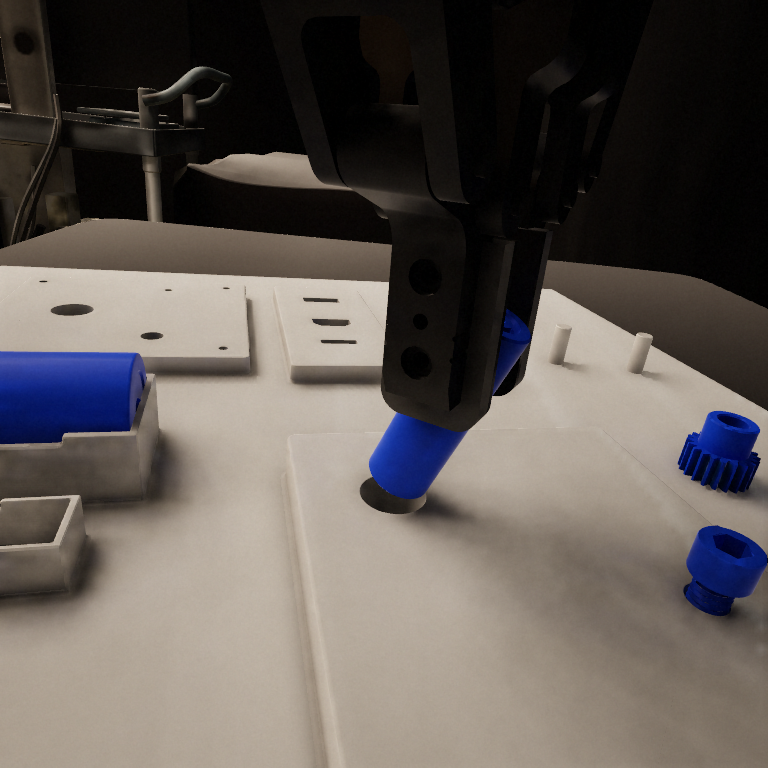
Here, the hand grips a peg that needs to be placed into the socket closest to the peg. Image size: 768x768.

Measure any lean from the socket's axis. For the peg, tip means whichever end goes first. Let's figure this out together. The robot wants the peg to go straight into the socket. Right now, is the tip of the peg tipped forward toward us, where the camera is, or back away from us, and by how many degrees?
Back away from us, 9 degrees.
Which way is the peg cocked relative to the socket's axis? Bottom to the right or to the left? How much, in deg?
19° left
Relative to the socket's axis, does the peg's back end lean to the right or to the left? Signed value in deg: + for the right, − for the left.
19
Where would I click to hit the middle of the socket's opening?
(393, 492)
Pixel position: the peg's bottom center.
(397, 474)
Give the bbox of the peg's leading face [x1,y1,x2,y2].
[368, 450, 427, 500]
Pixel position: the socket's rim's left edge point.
(360, 488)
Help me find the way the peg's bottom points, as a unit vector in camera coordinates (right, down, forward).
[-0.41, 0.75, 0.53]
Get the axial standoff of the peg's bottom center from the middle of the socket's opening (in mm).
6
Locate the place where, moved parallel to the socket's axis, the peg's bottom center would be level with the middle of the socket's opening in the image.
(395, 493)
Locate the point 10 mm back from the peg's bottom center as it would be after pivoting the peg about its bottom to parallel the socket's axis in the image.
(402, 439)
